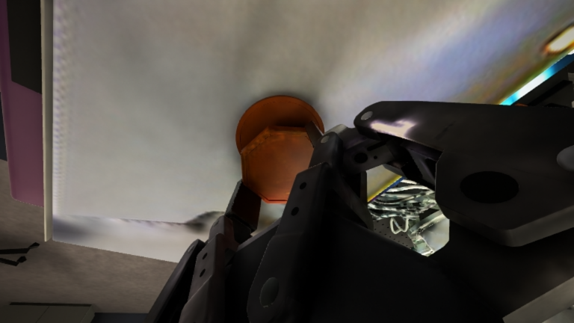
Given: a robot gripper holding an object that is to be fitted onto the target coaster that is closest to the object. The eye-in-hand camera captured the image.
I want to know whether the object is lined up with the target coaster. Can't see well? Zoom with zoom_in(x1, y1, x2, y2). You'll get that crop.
zoom_in(160, 30, 370, 240)
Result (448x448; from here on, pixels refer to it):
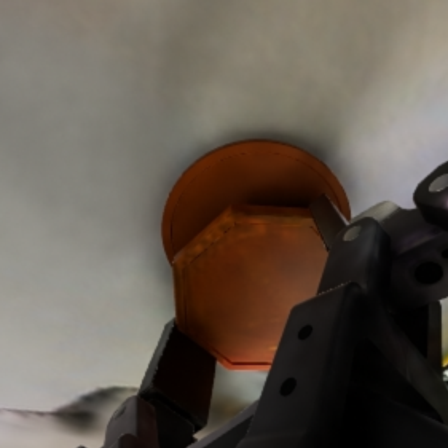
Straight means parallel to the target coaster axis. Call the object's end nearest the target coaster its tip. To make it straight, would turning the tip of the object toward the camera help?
Yes
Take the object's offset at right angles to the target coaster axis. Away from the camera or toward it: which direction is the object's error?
Away from the camera.
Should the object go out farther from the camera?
No
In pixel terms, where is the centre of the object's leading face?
x=266, y=291
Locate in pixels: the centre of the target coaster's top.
x=258, y=239
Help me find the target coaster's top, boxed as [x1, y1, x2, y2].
[161, 141, 351, 311]
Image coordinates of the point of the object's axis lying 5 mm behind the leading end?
x=267, y=299
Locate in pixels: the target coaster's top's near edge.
x=244, y=140
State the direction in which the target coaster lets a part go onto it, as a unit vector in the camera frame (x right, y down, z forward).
[-0.09, -0.58, 0.81]
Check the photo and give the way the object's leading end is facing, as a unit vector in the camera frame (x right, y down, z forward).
[-0.08, -0.50, 0.86]
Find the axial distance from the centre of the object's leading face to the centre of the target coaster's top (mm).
8.3
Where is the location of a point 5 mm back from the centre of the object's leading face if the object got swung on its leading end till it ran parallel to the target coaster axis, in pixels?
x=267, y=300
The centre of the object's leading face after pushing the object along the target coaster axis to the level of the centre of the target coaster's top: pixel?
x=264, y=278
